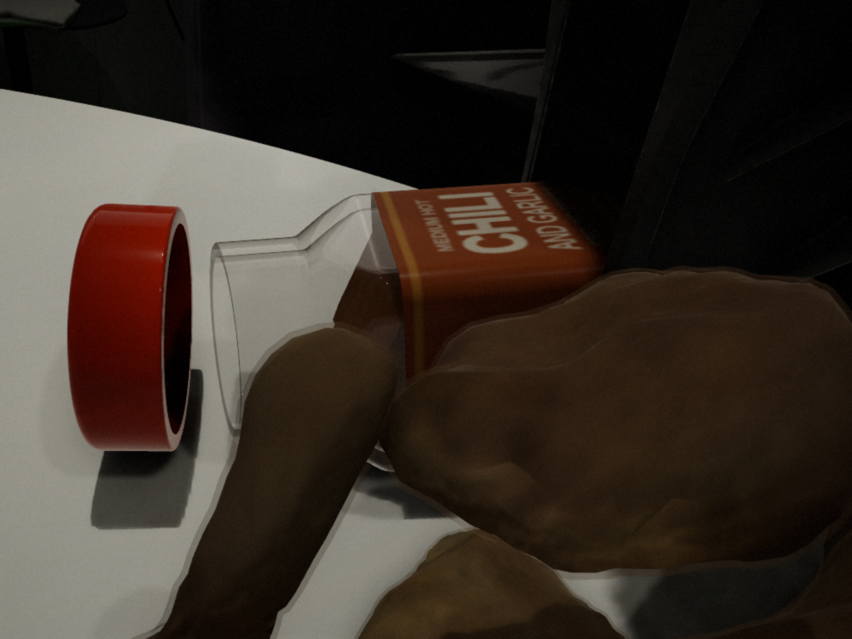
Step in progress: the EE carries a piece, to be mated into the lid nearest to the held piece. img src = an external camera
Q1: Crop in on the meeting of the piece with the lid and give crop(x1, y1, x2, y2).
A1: crop(30, 90, 560, 620)
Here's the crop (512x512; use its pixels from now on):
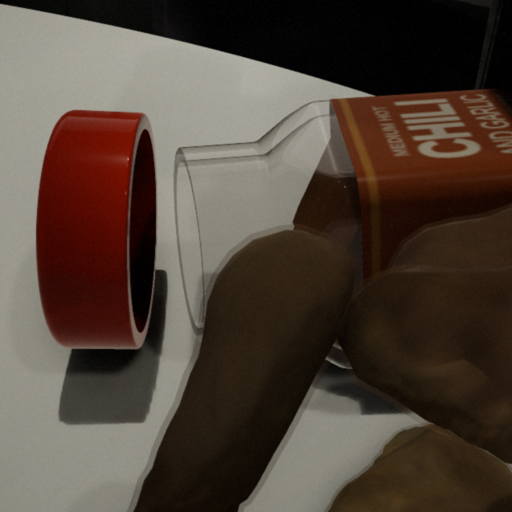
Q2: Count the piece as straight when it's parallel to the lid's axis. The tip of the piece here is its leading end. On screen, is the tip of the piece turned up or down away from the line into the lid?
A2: down
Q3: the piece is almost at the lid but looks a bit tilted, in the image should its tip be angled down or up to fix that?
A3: its tip should be angled up.
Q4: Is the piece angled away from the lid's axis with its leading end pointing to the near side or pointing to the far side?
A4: far side
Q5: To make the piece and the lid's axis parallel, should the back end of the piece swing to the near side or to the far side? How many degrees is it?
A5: 3° to the far side
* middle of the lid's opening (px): (143, 230)
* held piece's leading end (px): (189, 244)
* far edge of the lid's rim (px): (154, 231)
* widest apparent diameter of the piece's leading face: 194 px
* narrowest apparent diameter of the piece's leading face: 23 px
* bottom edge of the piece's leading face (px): (198, 340)
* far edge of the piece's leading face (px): (199, 243)
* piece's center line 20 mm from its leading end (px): (291, 234)
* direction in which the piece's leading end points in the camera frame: [-0.98, 0.10, -0.16]
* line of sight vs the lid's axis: 83°
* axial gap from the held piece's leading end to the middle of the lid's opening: 8 mm
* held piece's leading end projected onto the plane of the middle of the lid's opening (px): (145, 243)
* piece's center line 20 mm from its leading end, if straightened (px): (291, 246)
